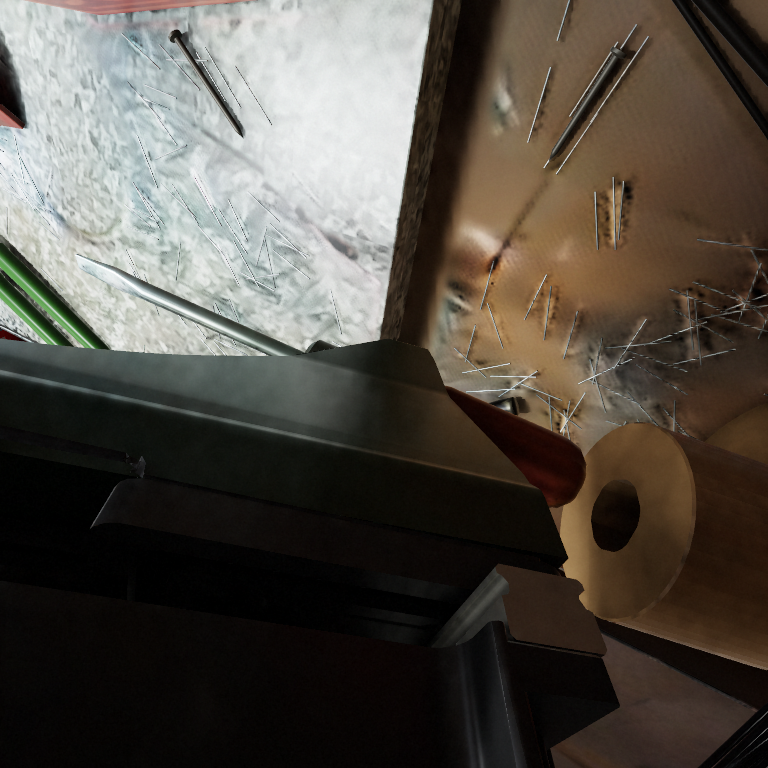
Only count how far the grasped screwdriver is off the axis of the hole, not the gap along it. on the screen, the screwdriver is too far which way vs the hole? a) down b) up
b

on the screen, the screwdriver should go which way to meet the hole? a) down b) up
a

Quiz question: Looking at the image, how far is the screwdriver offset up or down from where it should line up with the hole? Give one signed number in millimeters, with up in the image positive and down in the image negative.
+5.1 mm

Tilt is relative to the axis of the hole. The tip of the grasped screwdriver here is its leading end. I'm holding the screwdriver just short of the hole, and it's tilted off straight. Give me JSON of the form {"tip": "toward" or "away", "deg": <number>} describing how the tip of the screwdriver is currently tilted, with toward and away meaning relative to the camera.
{"tip": "toward", "deg": 8}

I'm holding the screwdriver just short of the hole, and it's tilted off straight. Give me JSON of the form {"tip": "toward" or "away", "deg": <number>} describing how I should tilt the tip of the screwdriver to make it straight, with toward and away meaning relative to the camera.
{"tip": "away", "deg": 8}

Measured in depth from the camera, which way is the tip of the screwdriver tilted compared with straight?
Toward the camera

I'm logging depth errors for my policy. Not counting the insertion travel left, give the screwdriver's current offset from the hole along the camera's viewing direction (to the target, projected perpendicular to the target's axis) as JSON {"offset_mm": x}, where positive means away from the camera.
{"offset_mm": -7.2}

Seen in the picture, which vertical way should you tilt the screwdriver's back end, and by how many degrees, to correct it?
Down, 6°

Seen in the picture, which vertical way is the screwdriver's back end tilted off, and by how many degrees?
Up, 6°

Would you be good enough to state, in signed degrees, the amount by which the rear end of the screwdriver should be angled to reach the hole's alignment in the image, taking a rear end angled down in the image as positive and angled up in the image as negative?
+6°
